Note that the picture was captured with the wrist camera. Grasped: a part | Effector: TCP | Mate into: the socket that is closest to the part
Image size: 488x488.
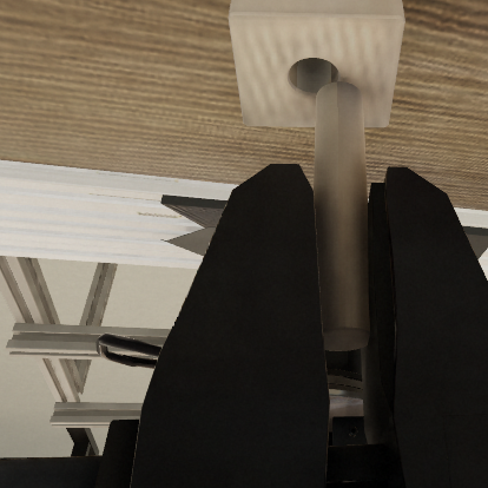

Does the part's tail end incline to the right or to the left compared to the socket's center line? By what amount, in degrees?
0°
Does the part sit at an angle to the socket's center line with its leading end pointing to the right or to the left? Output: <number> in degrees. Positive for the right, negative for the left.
0
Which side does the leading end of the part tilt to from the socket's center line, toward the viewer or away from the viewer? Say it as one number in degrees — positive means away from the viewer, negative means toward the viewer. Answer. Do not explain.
-1
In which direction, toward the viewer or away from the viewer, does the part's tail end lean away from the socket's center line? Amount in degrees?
1° away
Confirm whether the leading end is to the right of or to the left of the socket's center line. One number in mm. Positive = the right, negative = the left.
5.0
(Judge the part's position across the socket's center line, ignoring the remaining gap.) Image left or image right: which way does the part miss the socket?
Image right
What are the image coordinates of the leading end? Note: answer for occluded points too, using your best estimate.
(339, 97)
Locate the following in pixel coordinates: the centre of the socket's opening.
(313, 78)
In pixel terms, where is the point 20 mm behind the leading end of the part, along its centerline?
(340, 180)
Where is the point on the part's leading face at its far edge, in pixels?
(339, 112)
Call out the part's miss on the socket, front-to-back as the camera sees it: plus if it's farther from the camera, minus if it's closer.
+4.7 mm
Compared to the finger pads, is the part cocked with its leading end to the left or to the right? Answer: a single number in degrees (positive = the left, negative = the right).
0
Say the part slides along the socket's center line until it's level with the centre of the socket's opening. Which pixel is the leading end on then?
(339, 96)
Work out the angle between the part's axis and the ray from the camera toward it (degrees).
46
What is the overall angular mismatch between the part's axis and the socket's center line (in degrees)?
1
